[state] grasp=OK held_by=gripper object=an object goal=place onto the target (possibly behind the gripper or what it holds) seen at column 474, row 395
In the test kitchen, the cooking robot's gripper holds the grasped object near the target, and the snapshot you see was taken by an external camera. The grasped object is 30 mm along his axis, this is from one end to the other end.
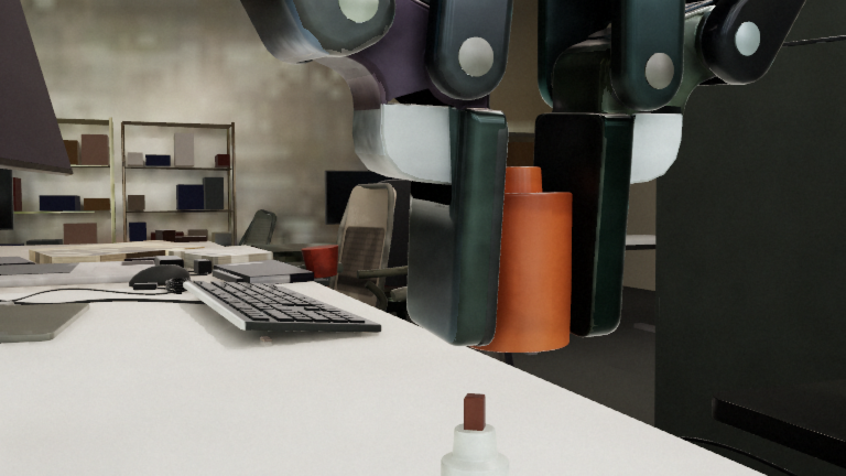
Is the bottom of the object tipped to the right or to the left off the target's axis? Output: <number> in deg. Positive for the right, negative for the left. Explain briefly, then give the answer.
Bottom at (516, 342)
30 mm back along its center line: (513, 168)
If it were straight, that would be at (515, 168)
The difference has a component of 2.1 px to the left
At about 5.88 px/mm, that's 2.1 / 5.88 = 0.4 mm
Its upper end leans asin(0.4 / 30) = 1° that way, so its bottom points to the right
Answer: 1

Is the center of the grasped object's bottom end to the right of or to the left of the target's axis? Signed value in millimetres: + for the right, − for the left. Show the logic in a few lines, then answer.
Bottom at (516, 342), target at (474, 395)
Gap along the axis ≈ 11.1 mm
Pushed straight on, it lands at (516, 406)
Its miss has a component of 41.5 px to the right
Scale that way ≈ 5.62 px/mm
Offset = 41.5 / 5.62 = 7.4 mm
Answer: 7.4

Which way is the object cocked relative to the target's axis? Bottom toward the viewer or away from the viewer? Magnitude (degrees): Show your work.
If it were straight, the object would be seen about 80° from end-on
It's seen about 79° from end-on
Its upper end leans 80 - 79 = 1° toward the viewer, so its bottom points away from the viewer
Answer: Away, 1°

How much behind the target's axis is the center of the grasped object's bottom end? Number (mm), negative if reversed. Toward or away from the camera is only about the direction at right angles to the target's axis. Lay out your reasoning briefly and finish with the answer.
Bottom at (516, 342), target at (474, 395)
Gap along the axis ≈ 11.1 mm
Pushed straight on, it lands at (516, 406)
Its miss has a component of 10.3 px toward the viewer
Scale that way ≈ 1.42 px/mm
Offset = 10.3 / 1.42 = 7.3 mm
Answer: -7.3

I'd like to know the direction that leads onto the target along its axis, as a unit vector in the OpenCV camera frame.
[0.01, 1.00, 0.04]

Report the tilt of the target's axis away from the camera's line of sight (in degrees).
76°

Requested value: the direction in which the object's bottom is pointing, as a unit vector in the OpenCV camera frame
[0.02, 1.00, 0.05]
